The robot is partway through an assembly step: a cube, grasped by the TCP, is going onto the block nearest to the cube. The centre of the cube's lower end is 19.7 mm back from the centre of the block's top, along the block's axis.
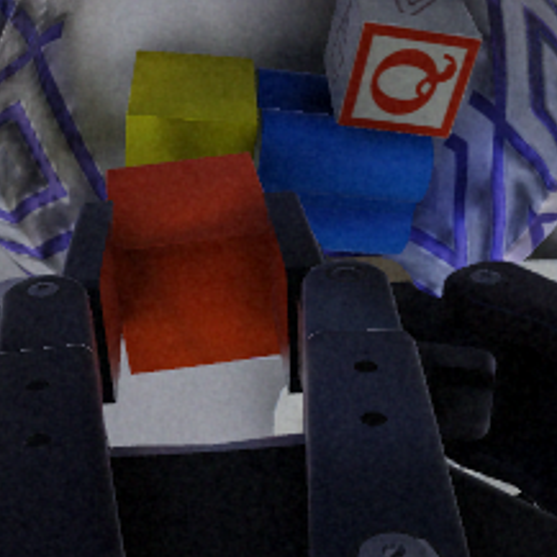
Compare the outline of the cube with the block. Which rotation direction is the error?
Counterclockwise
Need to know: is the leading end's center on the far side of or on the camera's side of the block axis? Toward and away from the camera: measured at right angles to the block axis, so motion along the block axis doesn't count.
Camera's side
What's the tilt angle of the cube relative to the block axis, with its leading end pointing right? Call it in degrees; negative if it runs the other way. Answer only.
-6
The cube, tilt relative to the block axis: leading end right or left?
Left
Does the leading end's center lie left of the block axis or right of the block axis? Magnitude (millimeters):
0 mm
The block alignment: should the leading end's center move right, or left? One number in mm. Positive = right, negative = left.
0
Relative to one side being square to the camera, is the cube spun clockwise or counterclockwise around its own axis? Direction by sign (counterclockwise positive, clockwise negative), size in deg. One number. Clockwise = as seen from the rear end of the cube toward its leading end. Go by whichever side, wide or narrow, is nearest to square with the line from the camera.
-3
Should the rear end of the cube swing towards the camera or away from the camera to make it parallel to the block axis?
Away
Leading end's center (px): (184, 220)
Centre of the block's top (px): (188, 171)
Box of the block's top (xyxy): [123, 114, 259, 223]
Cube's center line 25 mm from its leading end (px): (197, 294)
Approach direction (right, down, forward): [-0.04, -0.63, 0.78]
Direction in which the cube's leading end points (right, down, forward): [-0.16, -0.49, 0.86]
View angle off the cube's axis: 33°
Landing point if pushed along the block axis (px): (186, 162)
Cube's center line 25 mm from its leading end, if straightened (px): (182, 311)
